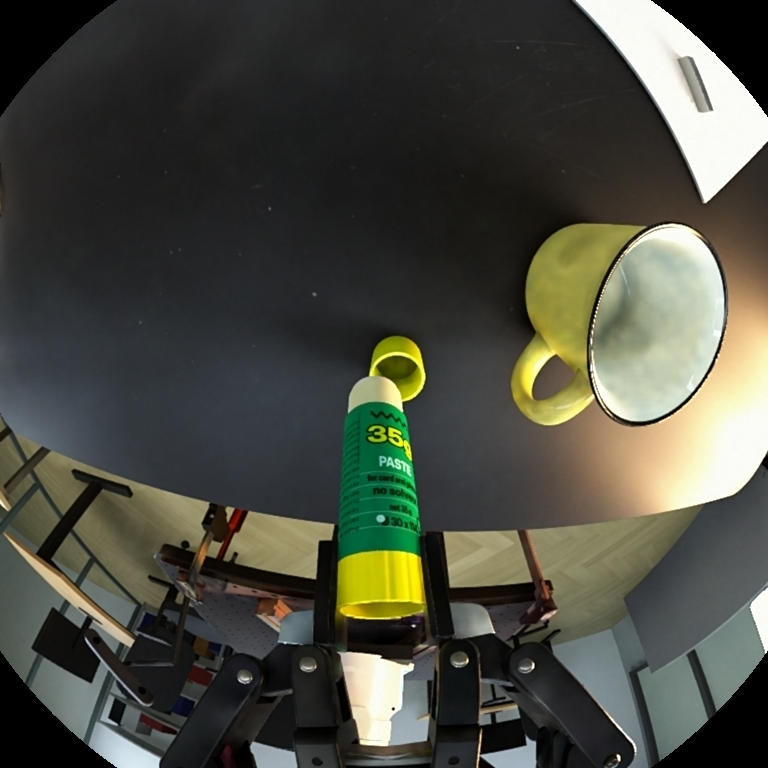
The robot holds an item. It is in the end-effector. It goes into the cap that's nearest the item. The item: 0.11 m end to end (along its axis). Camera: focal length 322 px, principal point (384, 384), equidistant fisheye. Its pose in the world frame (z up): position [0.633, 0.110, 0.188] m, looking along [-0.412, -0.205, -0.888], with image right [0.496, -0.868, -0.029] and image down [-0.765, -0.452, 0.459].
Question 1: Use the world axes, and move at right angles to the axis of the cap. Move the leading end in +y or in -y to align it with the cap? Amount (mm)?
7.7 mm -y
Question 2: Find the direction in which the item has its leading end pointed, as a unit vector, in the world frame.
[0.12, 0.15, -0.98]
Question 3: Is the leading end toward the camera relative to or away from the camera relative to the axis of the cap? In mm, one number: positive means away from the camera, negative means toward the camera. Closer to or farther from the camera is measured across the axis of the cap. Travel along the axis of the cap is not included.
+5.7
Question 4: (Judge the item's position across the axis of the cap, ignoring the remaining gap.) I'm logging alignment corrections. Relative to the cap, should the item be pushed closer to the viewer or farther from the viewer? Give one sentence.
It should be pushed closer to the viewer.
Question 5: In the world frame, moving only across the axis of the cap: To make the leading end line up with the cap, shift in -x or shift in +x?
+x
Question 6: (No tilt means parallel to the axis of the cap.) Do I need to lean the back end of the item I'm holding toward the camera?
Yes.
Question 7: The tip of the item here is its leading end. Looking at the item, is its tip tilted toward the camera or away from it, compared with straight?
toward
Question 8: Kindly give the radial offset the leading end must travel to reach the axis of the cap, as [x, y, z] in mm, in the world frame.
[10.4, -7.7, 0.0]
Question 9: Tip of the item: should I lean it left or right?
Right.
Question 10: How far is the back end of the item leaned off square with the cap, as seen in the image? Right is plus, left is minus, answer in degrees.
4°
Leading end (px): (374, 393)
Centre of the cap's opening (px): (397, 378)
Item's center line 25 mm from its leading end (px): (375, 427)
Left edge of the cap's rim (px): (371, 376)
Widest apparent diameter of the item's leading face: 46 px
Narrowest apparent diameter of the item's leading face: 36 px
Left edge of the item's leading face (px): (351, 393)
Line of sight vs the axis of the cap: 26°
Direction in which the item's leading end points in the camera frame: [-0.04, -0.61, 0.79]
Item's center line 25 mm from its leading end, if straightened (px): (371, 419)
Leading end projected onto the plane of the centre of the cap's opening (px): (375, 386)
